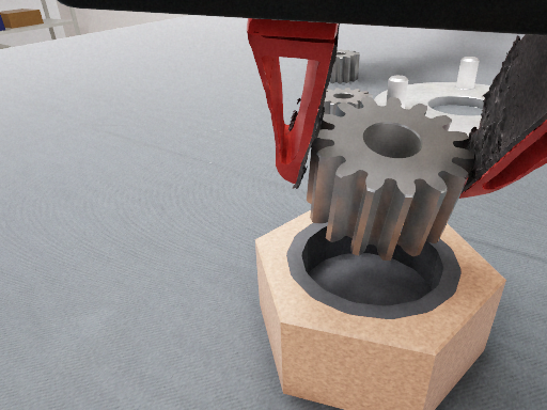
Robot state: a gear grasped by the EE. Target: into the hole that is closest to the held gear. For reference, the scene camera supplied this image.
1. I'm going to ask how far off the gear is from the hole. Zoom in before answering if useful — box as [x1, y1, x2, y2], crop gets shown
[180, 70, 510, 400]
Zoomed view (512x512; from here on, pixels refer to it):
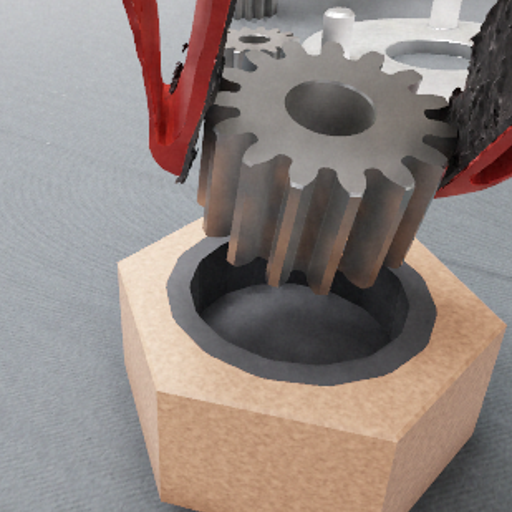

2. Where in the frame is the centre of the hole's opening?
[296, 289]

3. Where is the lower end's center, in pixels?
[303, 209]

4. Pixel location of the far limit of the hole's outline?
[301, 232]

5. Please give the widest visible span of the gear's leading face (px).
218 px

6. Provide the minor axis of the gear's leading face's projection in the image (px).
150 px

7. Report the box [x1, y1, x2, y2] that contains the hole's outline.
[190, 232, 409, 365]

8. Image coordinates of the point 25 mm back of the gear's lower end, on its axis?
[329, 109]

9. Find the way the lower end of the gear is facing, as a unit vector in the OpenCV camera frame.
[-0.01, 0.69, 0.73]

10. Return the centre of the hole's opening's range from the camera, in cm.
14.3 cm

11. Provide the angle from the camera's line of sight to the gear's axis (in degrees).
45 degrees

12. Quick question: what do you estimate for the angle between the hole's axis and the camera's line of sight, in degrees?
53 degrees

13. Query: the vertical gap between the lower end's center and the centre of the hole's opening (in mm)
17.8 mm

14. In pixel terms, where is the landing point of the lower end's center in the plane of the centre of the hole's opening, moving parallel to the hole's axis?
[296, 281]

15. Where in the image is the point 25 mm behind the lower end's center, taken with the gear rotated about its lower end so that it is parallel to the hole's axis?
[314, 90]

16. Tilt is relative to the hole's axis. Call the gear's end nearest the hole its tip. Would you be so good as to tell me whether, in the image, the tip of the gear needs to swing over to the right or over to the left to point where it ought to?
It needs to swing 6° over to the right.

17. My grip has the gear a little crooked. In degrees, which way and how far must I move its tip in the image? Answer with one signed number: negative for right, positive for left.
-6°

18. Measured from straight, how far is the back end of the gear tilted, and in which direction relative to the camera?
15°, toward the camera

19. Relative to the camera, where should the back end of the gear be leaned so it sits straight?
Away from the camera

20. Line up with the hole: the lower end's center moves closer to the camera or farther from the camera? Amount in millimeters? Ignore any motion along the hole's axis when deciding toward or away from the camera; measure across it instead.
closer, 2.7 mm

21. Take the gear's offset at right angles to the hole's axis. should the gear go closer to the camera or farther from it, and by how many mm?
closer to the camera, 2.7 mm
